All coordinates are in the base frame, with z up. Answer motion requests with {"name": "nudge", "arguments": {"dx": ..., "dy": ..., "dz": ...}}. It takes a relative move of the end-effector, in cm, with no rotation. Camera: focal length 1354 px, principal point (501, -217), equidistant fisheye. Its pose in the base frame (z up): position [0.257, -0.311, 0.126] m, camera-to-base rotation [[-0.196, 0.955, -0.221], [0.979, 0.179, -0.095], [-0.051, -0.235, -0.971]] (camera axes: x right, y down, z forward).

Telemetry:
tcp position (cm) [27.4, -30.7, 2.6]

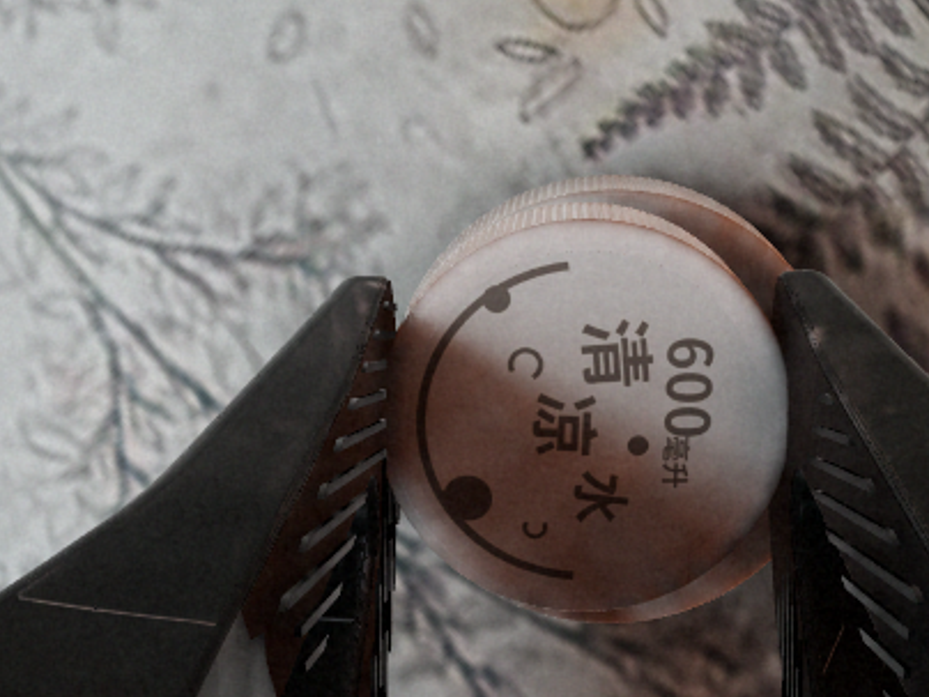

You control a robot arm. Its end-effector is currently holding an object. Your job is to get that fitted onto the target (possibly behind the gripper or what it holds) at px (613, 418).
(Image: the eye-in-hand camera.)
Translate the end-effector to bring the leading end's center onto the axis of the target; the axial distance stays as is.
{"name": "nudge", "arguments": {"dx": 0.3, "dy": 0.3, "dz": 0.0}}
